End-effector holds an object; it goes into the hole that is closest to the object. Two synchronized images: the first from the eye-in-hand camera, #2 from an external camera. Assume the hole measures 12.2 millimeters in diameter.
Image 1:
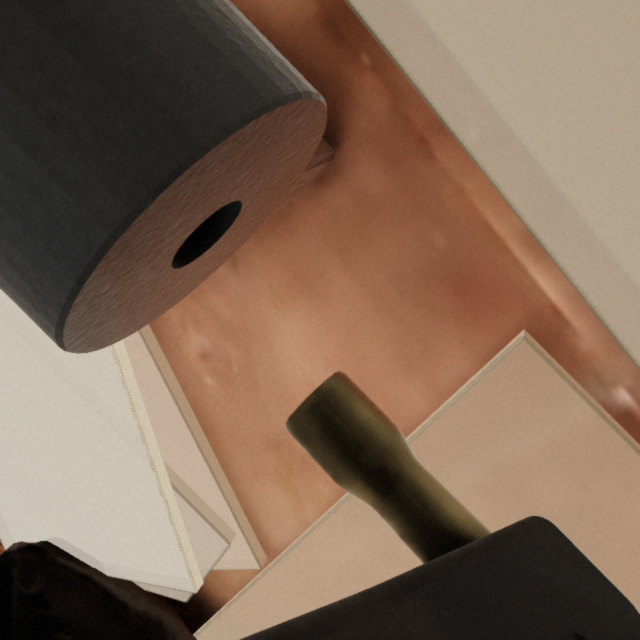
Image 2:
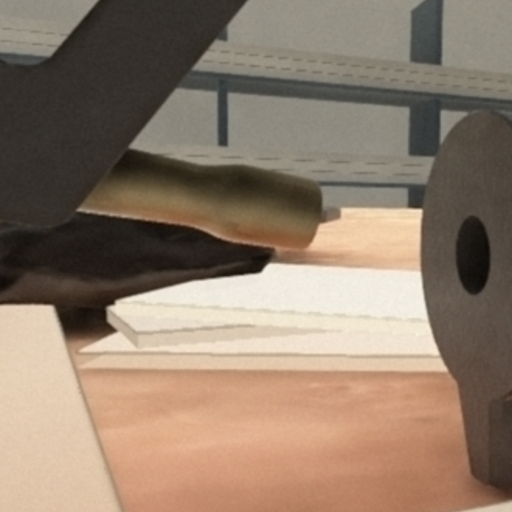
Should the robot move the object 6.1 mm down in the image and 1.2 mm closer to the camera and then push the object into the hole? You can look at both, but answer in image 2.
Not yet. Swing the object's back end 10° down in the image and 8° farther from the camera, pivoting on its leading end. Then make that move, and guide it straight in.
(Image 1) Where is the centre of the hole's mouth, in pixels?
[207, 235]
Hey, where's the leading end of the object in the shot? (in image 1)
[311, 396]
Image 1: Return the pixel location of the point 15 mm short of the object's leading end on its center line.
[400, 488]
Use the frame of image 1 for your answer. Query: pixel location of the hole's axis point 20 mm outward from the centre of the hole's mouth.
[315, 344]
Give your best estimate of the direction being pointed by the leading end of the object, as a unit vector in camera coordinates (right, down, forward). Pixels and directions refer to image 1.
[-0.70, -0.69, 0.20]
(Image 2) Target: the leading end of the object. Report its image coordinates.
[310, 215]
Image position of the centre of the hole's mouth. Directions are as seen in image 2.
[472, 255]
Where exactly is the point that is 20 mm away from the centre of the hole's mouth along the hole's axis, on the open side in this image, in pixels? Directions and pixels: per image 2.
[342, 259]
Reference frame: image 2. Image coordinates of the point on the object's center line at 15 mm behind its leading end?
[191, 194]
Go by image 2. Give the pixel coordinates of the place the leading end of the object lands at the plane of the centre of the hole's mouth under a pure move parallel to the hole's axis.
[468, 216]
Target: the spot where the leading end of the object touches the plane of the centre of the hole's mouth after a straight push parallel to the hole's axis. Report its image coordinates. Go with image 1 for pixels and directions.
[173, 257]
